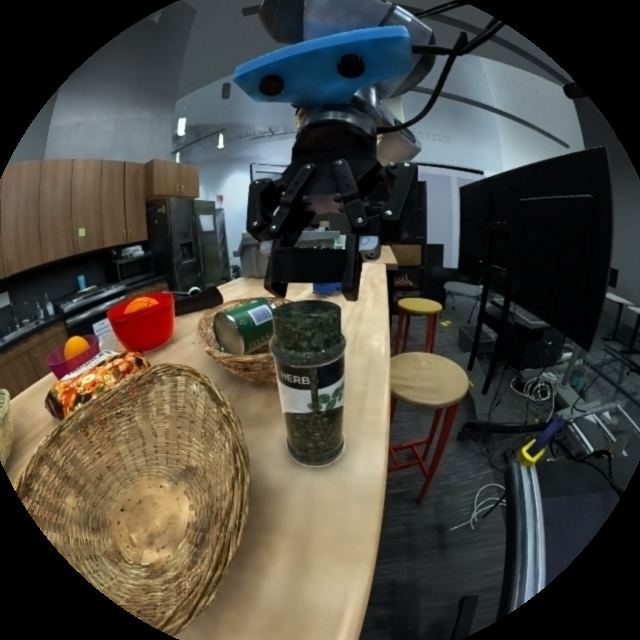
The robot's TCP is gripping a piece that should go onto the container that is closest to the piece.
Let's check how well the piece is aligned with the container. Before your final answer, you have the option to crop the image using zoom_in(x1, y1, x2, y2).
zoom_in(220, 210, 370, 360)
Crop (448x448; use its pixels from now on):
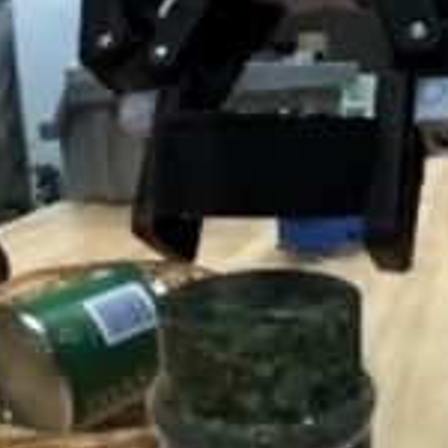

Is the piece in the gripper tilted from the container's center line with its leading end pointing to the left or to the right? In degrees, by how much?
3 degrees left
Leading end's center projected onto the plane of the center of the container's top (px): [272, 276]

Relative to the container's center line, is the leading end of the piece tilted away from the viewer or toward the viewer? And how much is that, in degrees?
8 degrees toward

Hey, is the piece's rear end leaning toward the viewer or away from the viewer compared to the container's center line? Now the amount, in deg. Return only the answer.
8 degrees away
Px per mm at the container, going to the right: 5.0
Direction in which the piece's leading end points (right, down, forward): [-0.01, 0.98, 0.22]

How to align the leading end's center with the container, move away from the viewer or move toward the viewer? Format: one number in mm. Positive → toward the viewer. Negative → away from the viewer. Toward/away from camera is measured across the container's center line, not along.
14
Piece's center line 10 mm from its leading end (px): [269, 163]
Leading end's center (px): [268, 210]
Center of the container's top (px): [257, 297]
